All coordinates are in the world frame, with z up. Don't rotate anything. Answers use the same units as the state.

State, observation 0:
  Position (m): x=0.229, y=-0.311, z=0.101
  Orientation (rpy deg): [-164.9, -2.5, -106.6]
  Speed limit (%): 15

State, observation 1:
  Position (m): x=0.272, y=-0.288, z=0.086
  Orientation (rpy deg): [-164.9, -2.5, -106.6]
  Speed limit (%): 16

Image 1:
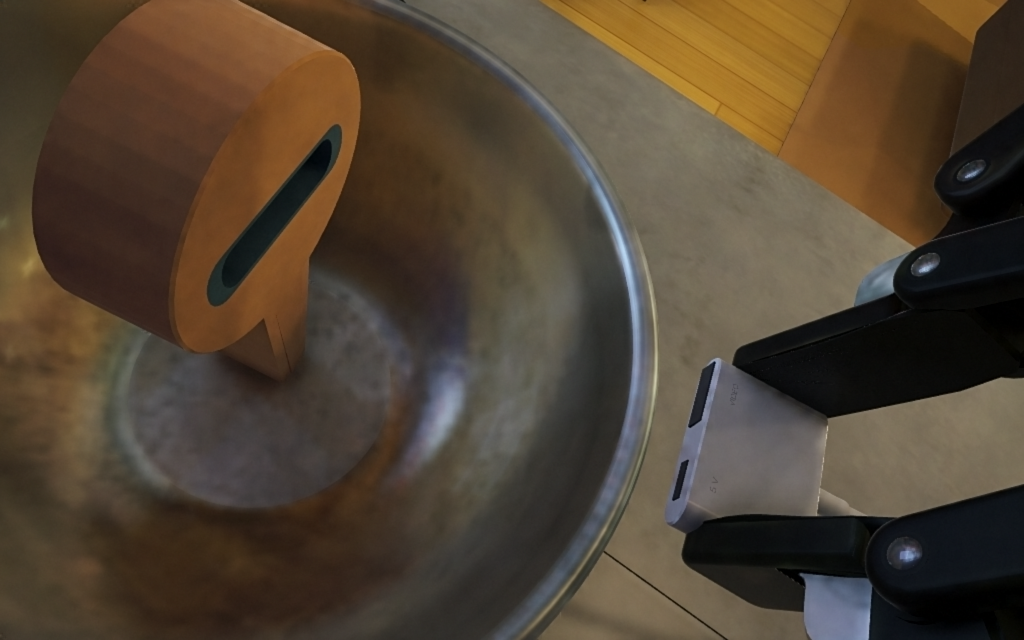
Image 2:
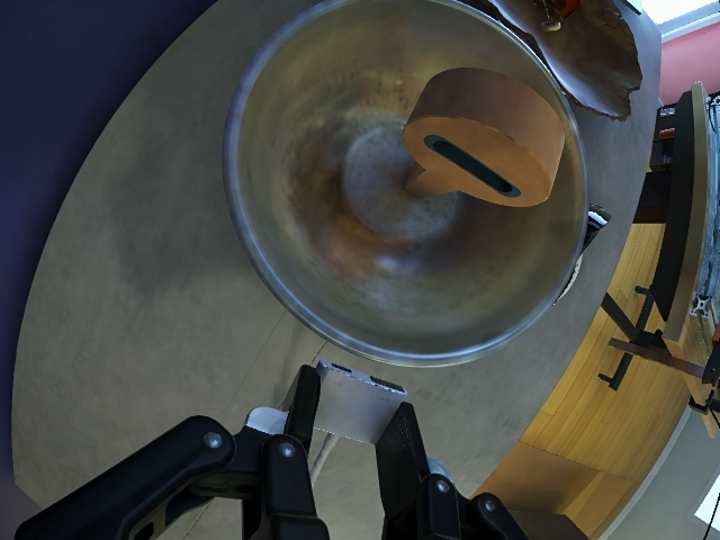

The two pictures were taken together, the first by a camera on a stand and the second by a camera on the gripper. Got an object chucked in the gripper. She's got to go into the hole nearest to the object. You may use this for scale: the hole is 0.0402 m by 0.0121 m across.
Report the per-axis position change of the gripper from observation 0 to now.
x=0.043, y=0.023, z=-0.015
